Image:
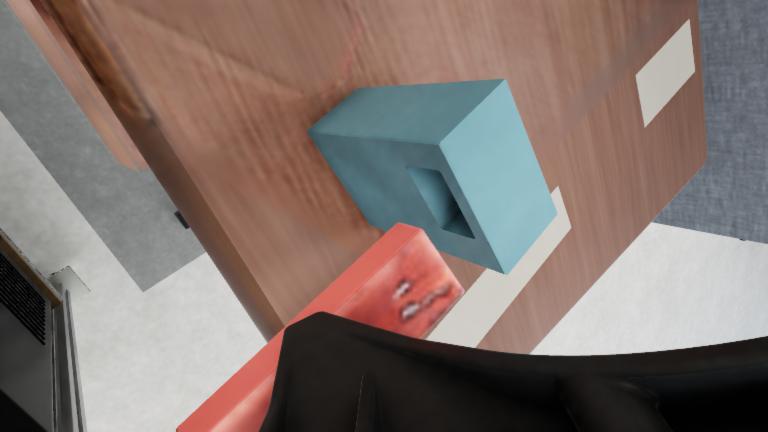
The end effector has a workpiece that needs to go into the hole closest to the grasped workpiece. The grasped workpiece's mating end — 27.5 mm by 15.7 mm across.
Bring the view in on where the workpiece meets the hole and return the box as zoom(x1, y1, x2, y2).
zoom(270, 90, 550, 370)
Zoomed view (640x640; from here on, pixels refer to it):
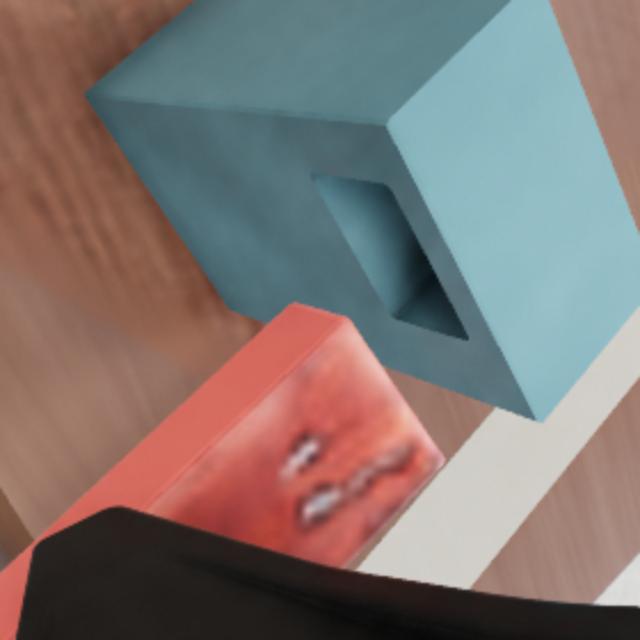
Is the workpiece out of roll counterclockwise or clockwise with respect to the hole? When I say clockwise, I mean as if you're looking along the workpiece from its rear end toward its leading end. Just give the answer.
Counterclockwise
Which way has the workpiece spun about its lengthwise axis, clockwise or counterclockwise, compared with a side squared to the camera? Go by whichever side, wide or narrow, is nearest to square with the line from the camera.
Clockwise
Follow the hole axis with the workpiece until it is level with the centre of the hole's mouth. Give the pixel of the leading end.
(430, 314)
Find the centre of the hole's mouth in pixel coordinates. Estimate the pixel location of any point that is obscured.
(390, 257)
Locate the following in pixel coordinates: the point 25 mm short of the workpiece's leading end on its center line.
(243, 505)
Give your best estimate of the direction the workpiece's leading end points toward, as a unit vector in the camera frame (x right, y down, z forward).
[0.71, -0.65, 0.27]
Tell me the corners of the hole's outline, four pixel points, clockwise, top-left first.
(306, 171), (388, 184), (472, 343), (391, 318)
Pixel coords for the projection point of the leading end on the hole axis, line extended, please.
(328, 321)
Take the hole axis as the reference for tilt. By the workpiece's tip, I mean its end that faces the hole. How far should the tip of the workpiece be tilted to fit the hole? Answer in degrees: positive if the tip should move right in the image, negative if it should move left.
-3°
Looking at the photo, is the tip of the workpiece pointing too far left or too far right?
It's pointing too far right.
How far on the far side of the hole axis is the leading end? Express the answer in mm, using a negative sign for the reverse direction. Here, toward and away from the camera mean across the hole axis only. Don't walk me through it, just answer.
5
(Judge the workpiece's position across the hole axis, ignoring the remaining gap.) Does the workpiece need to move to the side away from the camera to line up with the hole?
No
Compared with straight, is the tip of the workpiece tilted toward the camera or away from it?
The tip is tilted 3° toward the camera.
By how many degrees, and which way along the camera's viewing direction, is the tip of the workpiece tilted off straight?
3° toward the camera
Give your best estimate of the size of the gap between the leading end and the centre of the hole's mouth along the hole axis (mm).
13 mm
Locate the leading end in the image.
(372, 378)
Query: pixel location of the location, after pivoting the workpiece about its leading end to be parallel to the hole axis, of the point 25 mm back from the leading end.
(250, 511)
